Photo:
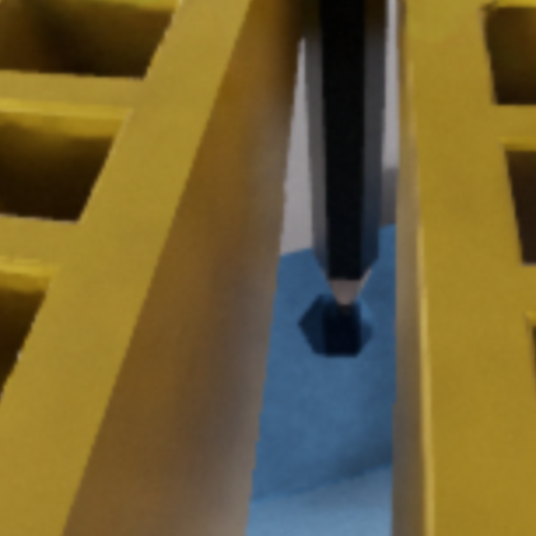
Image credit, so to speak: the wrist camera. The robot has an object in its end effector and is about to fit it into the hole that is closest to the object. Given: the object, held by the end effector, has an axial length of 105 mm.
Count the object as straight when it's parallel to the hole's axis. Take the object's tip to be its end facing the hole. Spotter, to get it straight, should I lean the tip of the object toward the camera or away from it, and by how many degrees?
Away from the camera, 4°
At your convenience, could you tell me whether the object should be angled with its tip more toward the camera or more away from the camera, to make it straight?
Away
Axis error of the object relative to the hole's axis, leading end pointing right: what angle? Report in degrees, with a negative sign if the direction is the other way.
-1
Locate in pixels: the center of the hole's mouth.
(338, 324)
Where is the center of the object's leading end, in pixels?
(345, 312)
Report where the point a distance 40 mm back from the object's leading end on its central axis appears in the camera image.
(345, 95)
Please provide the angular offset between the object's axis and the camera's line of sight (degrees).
30 deg
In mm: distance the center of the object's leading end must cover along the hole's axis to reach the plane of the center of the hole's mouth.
2 mm
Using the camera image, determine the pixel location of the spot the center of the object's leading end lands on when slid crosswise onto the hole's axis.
(337, 316)
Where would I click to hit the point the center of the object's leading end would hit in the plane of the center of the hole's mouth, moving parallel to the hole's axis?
(345, 321)
